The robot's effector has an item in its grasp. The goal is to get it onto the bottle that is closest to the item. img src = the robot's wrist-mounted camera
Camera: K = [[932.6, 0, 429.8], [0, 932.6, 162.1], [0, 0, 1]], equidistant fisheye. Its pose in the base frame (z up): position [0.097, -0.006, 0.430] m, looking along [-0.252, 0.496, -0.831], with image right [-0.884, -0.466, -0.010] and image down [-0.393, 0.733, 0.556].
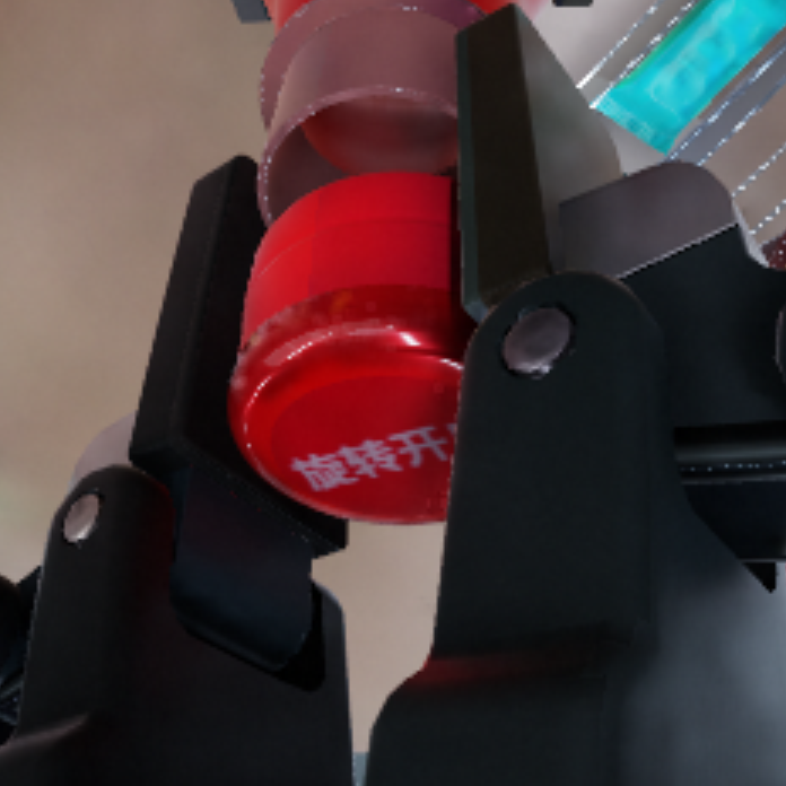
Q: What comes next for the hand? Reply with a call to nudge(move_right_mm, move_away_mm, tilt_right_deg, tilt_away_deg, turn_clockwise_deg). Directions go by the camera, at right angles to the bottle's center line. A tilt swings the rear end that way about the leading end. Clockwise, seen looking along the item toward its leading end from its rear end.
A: nudge(-2.3, -7.6, 0, -4, 0)
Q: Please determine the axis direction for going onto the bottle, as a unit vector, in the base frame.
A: [0.00, 0.00, -1.00]
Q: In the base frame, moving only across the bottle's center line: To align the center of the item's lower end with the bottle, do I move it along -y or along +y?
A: -y
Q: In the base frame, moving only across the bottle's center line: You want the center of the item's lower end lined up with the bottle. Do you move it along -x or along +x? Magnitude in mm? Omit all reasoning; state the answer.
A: 5.1 mm +x
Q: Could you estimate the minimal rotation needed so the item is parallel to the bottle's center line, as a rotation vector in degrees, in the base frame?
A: [3, 2, 0]
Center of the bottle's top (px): [383, 200]
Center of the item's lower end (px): [402, 285]
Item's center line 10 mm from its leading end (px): [398, 366]
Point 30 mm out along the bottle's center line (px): [361, 462]
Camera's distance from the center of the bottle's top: 8.6 cm
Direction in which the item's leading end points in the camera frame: [0.01, -0.61, 0.79]
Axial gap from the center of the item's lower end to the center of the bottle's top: 2.9 mm
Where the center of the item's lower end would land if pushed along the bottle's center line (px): [403, 265]
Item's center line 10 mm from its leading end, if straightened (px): [398, 361]
